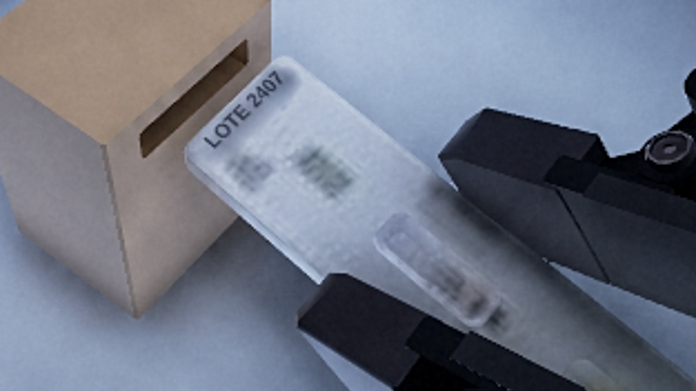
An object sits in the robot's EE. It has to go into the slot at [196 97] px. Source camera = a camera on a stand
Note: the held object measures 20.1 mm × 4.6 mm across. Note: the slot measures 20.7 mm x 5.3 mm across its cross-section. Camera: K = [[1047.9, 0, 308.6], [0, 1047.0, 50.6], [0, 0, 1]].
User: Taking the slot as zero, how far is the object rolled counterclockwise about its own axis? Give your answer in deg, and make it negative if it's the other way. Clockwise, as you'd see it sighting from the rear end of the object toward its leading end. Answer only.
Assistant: +10

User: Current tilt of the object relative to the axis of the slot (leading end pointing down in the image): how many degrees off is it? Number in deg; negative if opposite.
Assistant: -8

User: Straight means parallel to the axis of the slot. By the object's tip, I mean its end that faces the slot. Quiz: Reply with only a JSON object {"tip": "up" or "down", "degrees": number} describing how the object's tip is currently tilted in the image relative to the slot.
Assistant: {"tip": "up", "degrees": 8}

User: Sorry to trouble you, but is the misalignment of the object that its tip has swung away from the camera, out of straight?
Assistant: No

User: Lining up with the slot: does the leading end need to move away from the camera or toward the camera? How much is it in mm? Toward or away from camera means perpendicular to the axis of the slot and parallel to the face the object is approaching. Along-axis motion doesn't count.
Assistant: Toward, 6.6 mm

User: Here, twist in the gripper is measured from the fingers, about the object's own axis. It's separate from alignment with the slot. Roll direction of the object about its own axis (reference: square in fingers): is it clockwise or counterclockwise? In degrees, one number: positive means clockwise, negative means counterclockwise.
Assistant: +1
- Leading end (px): (232, 105)
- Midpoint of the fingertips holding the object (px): (407, 246)
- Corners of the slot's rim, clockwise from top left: (138, 134), (247, 36), (248, 63), (142, 160)
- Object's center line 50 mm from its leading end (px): (538, 361)
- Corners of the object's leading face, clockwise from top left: (177, 149), (283, 49), (282, 65), (180, 163)
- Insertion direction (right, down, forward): [-0.80, -0.46, 0.39]
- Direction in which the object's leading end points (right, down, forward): [-0.75, -0.59, 0.30]
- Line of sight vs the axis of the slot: 63°
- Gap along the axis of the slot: 1.8 mm
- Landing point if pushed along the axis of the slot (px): (221, 99)
